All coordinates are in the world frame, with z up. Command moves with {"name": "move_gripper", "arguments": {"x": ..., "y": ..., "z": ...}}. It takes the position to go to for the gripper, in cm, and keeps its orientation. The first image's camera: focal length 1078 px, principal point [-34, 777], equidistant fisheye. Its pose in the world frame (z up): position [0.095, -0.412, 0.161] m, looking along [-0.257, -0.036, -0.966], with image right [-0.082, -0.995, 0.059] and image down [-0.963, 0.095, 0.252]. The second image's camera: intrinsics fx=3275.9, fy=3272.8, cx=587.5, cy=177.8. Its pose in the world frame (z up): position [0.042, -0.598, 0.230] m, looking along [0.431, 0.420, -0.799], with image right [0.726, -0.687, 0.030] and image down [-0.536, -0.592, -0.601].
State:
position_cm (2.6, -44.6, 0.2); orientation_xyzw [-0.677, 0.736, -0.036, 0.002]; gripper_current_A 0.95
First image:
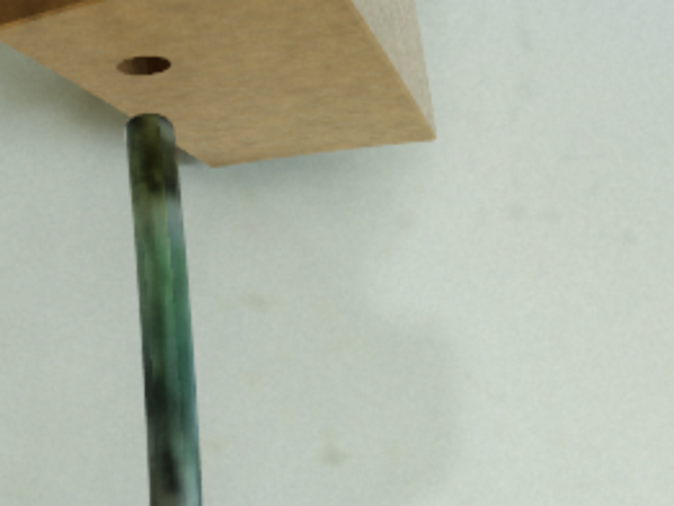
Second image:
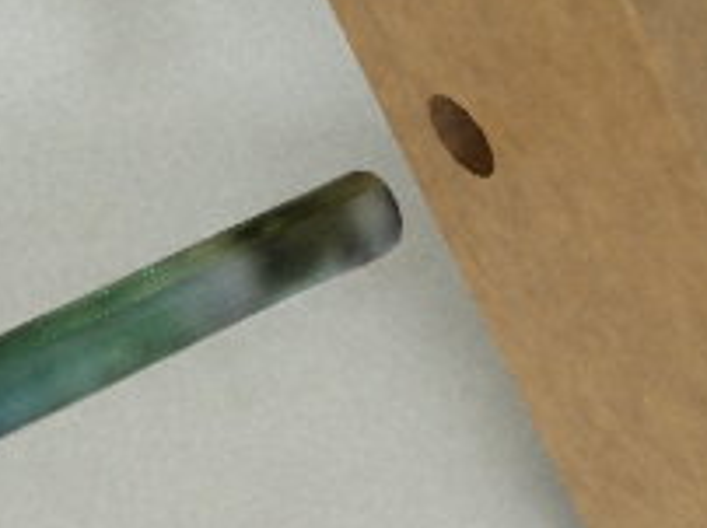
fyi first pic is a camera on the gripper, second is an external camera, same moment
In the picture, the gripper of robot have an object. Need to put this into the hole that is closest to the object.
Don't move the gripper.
{"name": "move_gripper", "arguments": {"x": 2.6, "y": -44.6, "z": 0.2}}
